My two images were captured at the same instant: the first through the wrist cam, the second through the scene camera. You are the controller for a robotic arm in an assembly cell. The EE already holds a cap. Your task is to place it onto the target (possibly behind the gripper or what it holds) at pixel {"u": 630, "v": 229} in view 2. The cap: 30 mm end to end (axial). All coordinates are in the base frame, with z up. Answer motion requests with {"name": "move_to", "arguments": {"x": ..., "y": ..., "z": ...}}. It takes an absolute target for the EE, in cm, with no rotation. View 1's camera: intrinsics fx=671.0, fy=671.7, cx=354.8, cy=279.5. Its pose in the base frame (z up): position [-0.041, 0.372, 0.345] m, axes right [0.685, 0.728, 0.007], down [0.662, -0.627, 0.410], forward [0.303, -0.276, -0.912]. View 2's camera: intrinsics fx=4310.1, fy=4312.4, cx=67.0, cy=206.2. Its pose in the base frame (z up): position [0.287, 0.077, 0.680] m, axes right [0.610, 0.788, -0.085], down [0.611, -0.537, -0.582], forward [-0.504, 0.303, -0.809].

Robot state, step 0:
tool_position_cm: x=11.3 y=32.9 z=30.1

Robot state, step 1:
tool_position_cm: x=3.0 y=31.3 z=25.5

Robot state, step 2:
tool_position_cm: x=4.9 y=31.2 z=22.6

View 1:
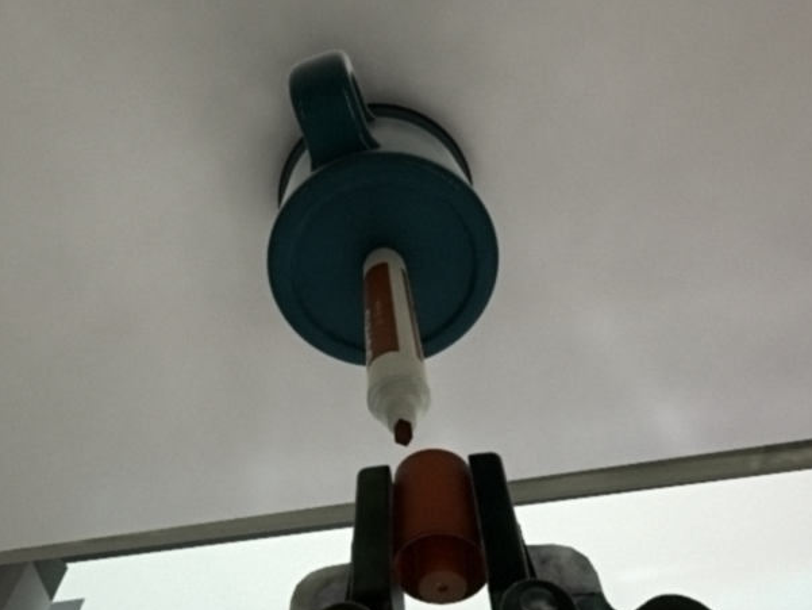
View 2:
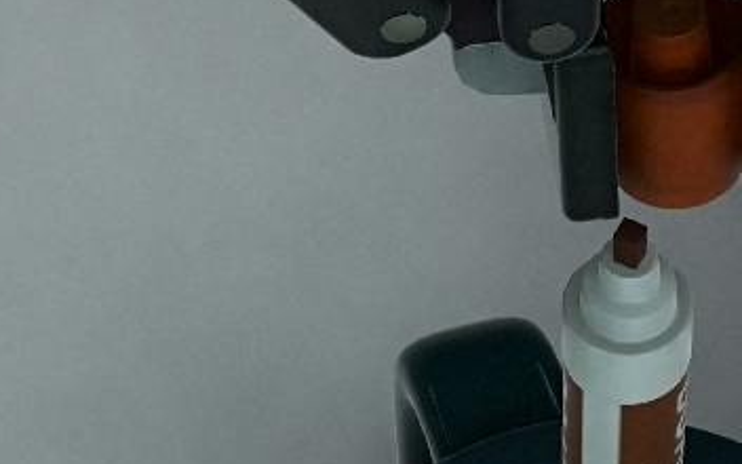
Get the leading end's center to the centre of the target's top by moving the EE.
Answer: {"name": "move_to", "arguments": {"x": 4.6, "y": 30.7, "z": 21.0}}
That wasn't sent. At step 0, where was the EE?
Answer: x=11.3 y=32.9 z=30.1
